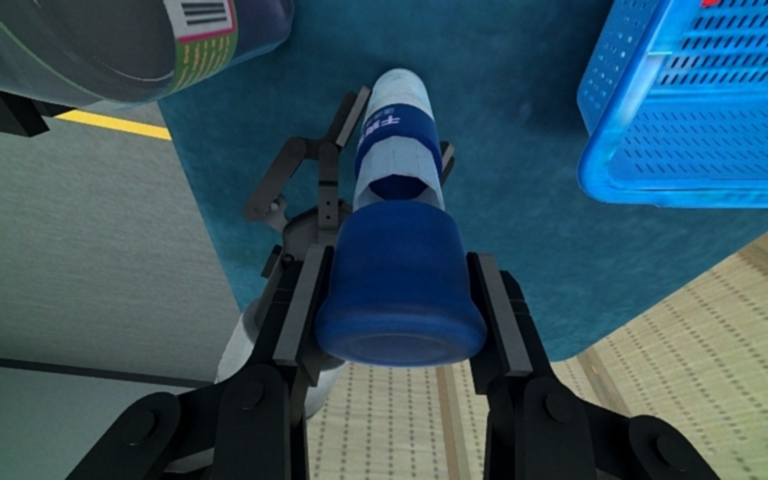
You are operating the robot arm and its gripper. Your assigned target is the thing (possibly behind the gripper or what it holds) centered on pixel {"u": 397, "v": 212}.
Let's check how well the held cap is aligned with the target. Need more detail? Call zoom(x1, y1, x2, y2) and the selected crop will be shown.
zoom(250, 100, 560, 410)
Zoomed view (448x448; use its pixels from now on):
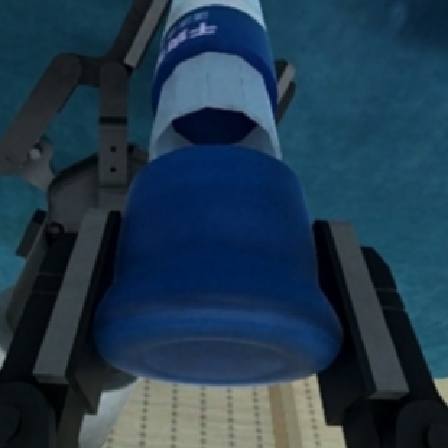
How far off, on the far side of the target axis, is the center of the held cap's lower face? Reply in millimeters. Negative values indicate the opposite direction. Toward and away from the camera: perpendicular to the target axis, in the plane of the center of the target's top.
0.0
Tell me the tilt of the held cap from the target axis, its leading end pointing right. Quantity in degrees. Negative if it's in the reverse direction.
0
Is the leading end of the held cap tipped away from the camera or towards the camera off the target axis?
towards
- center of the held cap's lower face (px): (215, 208)
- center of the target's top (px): (213, 162)
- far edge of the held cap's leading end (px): (214, 252)
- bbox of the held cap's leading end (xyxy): [127, 144, 305, 252]
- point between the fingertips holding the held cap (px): (215, 253)
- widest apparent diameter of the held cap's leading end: 178 px
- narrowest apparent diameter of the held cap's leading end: 108 px
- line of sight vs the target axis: 37°
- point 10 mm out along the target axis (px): (213, 184)
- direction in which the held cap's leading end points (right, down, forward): [0.04, -0.79, 0.61]
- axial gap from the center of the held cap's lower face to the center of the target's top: 19.5 mm
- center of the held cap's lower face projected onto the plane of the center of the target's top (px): (215, 162)
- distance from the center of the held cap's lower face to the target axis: 0.5 mm
